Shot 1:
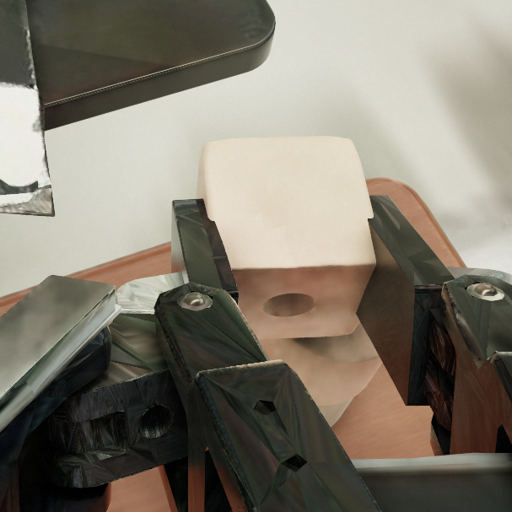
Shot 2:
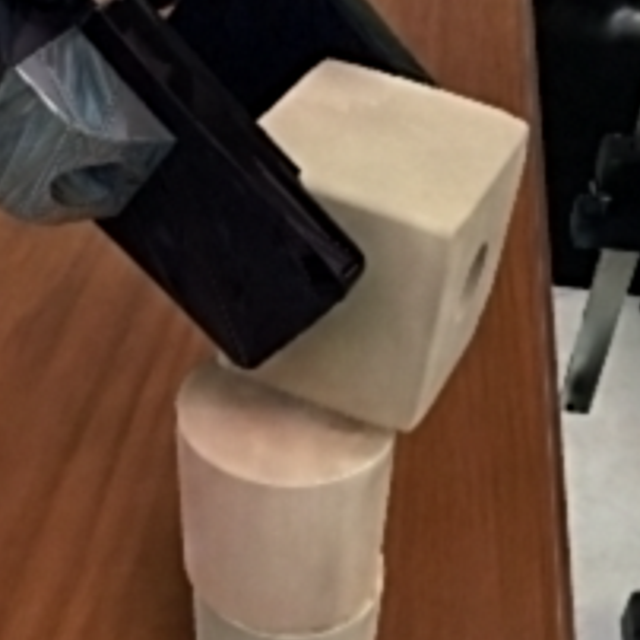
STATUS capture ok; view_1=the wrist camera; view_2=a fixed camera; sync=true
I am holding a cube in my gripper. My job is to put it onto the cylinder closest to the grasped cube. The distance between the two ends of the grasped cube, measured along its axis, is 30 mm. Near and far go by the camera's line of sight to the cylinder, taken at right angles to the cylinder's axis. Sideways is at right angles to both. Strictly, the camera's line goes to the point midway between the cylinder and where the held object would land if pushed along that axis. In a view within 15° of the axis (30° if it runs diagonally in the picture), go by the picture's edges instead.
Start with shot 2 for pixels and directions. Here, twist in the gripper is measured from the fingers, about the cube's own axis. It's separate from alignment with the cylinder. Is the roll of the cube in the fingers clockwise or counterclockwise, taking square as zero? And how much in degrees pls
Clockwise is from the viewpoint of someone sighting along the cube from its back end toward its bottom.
0 degrees
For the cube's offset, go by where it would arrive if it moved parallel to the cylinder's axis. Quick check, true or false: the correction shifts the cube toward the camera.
True
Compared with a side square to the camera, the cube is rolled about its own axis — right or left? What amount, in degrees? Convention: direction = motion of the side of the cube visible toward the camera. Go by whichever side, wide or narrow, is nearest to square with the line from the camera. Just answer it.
left, 17 degrees
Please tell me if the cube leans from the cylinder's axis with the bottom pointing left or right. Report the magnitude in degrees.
left, 2 degrees
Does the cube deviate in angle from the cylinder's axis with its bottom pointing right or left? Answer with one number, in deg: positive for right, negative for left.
-2
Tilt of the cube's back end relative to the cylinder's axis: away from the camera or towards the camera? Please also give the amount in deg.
towards, 1 degree
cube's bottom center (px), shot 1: [269, 275]
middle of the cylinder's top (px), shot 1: [338, 293]
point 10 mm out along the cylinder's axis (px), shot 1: [347, 271]
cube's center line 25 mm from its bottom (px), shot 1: [285, 212]
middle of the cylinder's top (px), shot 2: [287, 406]
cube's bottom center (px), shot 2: [354, 342]
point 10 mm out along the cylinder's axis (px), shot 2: [291, 343]
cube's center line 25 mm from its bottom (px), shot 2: [380, 172]
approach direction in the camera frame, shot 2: [-0.08, 0.65, 0.75]
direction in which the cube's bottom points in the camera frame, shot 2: [-0.11, 0.64, 0.76]
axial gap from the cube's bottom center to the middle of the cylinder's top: 2 mm
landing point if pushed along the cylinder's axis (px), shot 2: [352, 355]
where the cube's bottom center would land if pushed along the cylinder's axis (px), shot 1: [268, 279]
